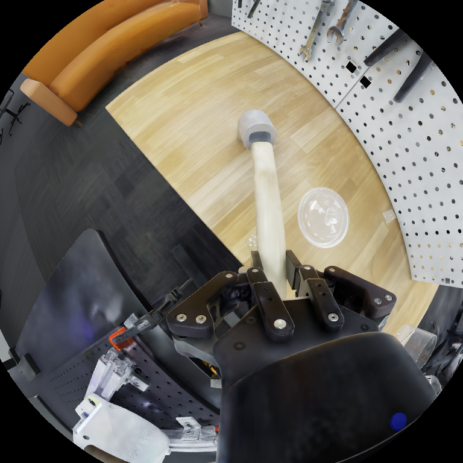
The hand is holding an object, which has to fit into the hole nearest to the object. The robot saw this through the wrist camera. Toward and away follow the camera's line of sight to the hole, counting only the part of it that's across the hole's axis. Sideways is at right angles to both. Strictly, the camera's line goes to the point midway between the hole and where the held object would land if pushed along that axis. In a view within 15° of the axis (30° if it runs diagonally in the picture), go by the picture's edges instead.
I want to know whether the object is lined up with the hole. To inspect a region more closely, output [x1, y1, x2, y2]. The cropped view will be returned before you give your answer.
[210, 100, 330, 220]
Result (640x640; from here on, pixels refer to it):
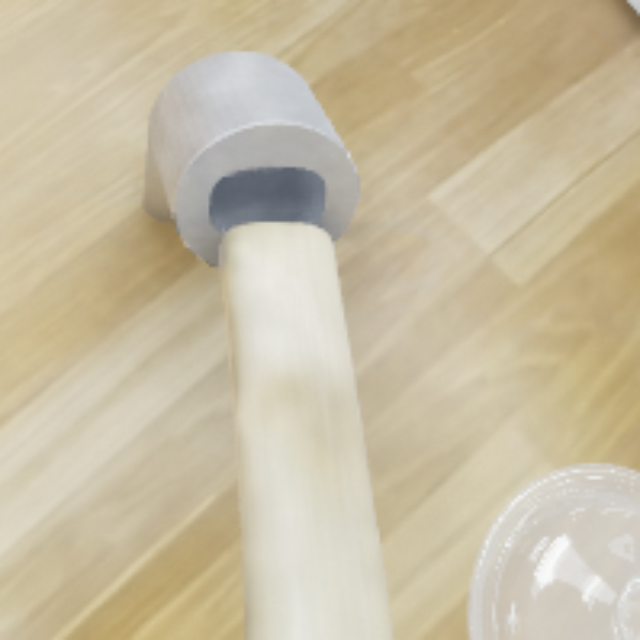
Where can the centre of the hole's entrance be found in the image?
(268, 203)
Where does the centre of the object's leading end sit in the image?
(275, 247)
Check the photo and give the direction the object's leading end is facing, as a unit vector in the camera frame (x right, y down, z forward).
[0.00, -0.94, 0.33]
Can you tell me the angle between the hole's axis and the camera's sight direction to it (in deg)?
36 degrees
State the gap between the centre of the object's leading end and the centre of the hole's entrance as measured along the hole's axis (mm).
2 mm
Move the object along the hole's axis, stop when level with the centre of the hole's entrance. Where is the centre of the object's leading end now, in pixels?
(272, 242)
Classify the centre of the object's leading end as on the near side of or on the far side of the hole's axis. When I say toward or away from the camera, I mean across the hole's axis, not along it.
Far side
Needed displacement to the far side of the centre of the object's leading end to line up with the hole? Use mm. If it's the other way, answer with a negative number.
-12
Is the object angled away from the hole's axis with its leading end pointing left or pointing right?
Right
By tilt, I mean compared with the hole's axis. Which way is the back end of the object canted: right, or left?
It's canted left.
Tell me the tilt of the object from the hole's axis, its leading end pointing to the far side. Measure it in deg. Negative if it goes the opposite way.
-5
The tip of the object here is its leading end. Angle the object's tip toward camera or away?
away
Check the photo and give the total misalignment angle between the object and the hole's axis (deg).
11 degrees
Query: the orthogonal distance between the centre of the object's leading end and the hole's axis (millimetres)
12 mm
